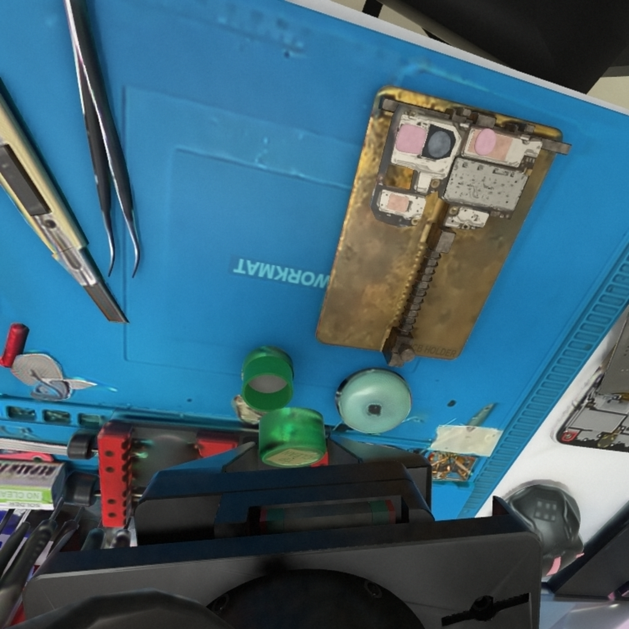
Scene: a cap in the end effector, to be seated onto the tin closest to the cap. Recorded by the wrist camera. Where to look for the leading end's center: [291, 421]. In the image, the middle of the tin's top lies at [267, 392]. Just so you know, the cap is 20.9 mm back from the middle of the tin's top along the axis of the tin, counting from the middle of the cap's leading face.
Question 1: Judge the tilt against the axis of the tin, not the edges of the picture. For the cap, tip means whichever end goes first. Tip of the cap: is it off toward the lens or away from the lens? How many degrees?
Toward the lens, 21°

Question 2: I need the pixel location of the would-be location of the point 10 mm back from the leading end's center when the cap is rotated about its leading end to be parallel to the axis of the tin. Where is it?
[292, 438]

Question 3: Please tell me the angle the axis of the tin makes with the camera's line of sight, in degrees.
41

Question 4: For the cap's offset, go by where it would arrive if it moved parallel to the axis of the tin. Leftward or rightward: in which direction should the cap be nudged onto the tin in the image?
Leftward

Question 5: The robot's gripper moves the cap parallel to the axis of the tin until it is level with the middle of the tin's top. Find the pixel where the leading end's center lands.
[290, 391]

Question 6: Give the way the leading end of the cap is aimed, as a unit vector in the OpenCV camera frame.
[-0.08, -0.78, 0.62]

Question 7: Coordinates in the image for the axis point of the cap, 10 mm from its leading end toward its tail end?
[292, 442]

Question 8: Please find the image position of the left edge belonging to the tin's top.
[241, 393]

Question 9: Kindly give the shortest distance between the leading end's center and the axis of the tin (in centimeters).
1.1
